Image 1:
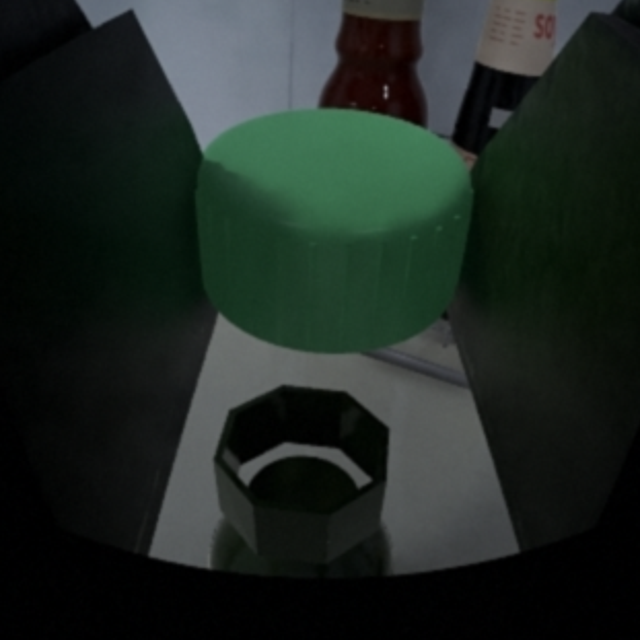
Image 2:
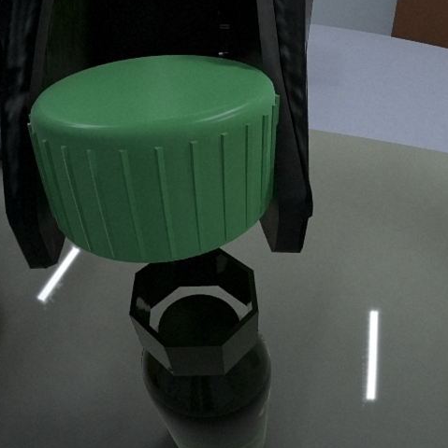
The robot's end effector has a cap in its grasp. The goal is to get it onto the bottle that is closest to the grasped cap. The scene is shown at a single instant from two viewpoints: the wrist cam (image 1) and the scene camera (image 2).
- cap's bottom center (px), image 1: (328, 268)
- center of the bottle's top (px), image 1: (304, 443)
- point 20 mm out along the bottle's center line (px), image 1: (306, 354)
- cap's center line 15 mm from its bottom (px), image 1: (333, 175)
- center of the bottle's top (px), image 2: (193, 292)
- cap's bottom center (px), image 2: (161, 186)
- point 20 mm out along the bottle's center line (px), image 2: (184, 229)
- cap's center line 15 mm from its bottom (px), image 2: (152, 100)
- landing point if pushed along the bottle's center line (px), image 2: (182, 305)
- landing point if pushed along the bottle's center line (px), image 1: (320, 430)

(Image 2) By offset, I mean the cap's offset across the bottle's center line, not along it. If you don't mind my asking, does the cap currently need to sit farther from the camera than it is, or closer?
farther

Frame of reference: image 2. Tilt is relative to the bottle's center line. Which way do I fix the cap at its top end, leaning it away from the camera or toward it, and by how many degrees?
Toward the camera, 4.2°

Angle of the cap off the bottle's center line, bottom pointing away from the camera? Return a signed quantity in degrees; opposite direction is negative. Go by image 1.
+4.2
